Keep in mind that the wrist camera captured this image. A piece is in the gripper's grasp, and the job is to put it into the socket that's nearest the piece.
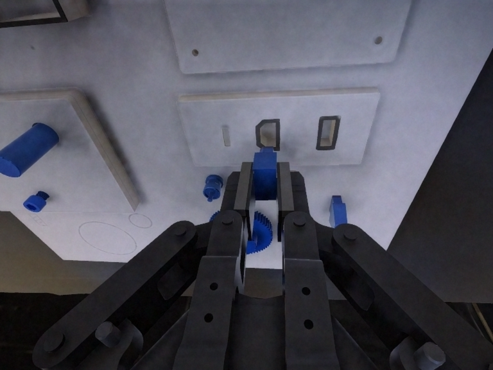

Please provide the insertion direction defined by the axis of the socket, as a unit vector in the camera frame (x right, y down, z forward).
[0.09, -0.68, 0.72]
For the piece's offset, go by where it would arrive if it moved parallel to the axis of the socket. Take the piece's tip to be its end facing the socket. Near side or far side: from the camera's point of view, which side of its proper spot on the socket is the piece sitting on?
Far side
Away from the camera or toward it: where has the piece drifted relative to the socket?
Away from it
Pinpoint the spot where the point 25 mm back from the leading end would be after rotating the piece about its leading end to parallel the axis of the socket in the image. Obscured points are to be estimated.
(265, 186)
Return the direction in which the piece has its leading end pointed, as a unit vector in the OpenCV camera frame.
[0.09, -0.62, 0.78]
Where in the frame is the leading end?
(266, 158)
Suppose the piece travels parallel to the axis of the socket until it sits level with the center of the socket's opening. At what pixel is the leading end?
(267, 143)
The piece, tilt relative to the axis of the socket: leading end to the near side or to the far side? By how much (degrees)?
far side, 5°
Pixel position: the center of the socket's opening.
(268, 135)
